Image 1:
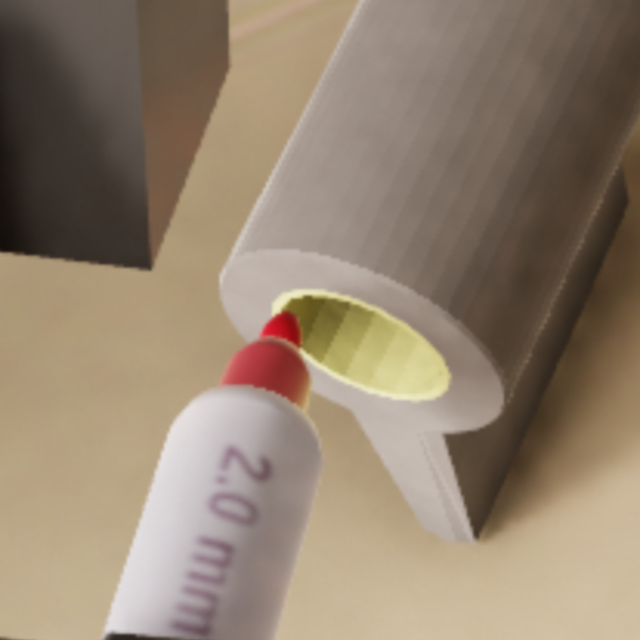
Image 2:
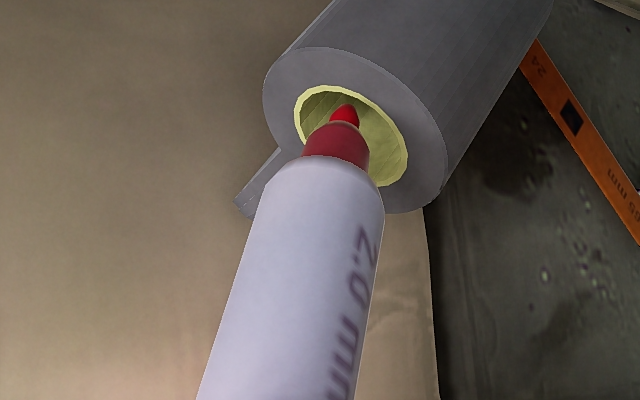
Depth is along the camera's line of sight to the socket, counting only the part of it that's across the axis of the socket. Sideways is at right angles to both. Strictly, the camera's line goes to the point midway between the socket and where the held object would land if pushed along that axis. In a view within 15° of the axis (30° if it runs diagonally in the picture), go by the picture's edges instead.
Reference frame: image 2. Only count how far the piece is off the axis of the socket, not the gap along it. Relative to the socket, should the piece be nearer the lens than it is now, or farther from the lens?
Farther
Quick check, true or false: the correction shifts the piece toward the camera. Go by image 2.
False
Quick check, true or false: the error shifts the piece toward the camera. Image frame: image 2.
True
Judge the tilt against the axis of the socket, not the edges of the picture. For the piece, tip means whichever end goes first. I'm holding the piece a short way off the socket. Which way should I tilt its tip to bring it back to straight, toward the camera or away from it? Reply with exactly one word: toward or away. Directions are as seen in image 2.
toward
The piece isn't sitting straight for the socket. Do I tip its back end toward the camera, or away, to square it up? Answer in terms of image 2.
Away
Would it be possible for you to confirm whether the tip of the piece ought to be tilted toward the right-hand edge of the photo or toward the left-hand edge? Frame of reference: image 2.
It ought to be tilted toward the right-hand edge.
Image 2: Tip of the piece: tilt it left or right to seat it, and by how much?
Right by 17°
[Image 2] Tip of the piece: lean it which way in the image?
Right
